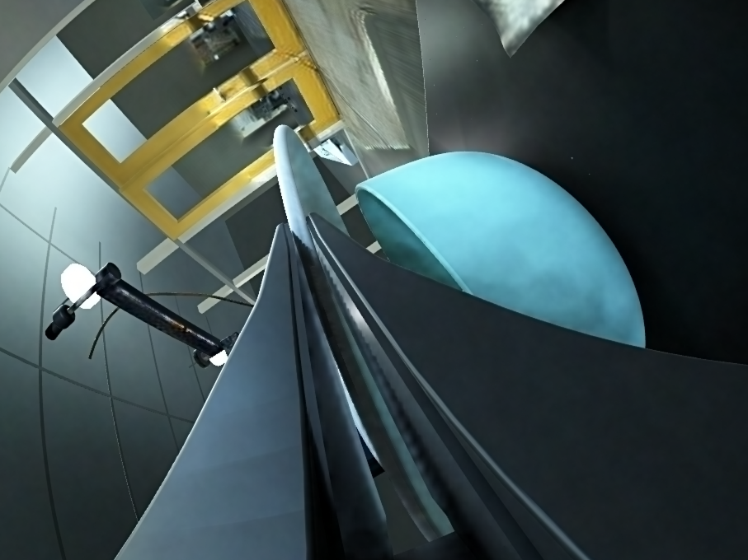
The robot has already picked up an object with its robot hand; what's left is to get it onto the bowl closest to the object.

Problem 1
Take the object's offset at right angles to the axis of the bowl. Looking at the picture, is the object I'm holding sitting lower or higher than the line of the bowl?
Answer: higher
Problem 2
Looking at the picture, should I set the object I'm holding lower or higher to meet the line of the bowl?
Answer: lower
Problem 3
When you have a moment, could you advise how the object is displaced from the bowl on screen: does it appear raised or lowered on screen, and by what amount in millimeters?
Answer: Raised, 23.2 mm
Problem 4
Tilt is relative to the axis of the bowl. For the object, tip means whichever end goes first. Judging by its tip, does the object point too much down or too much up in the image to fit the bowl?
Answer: down
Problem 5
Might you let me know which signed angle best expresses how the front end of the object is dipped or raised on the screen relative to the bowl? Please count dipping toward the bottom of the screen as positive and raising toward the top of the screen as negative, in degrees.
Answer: +13°
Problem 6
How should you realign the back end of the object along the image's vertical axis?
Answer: Tilt it down
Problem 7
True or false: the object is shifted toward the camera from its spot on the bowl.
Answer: True
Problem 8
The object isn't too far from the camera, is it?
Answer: No, it isn't.
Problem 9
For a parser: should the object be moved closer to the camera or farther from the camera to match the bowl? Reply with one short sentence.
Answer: It should be moved farther from the camera.
